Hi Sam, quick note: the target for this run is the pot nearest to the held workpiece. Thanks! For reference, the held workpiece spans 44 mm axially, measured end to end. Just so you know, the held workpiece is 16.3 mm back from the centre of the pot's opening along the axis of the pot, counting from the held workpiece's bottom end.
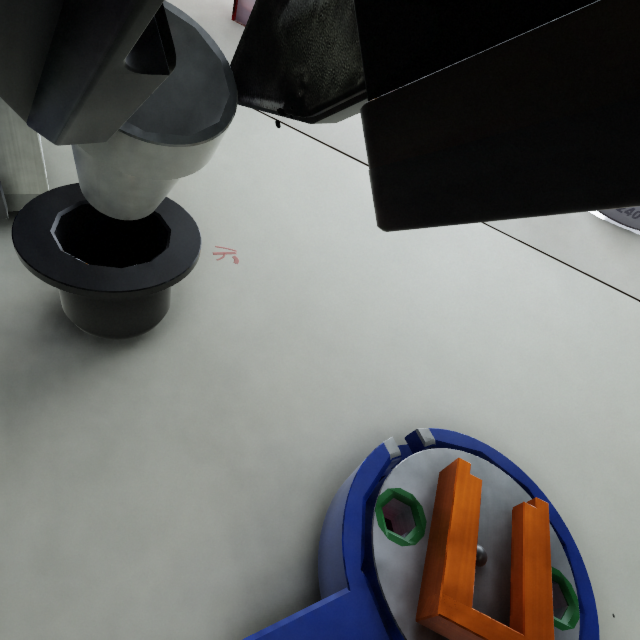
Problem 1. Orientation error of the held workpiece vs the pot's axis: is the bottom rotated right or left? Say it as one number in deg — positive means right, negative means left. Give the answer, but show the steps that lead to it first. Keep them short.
Bottom at (121, 186)
30 mm back along its center line: (139, 113)
If it were straight, that would be at (116, 67)
The difference has a component of 20.2 px right
At about 5.2 px/mm, that's 20.2 / 5.2 = 3.9 mm
Its rear end leans asin(3.9 / 30) = 7° that way, so its bottom points left
Answer: -7

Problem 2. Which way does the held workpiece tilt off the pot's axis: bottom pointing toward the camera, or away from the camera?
Away
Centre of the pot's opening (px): (114, 230)
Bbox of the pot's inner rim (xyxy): [54, 199, 169, 266]
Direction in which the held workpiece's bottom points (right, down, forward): [-0.51, 0.25, 0.82]
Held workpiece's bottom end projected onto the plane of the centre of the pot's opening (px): (123, 233)
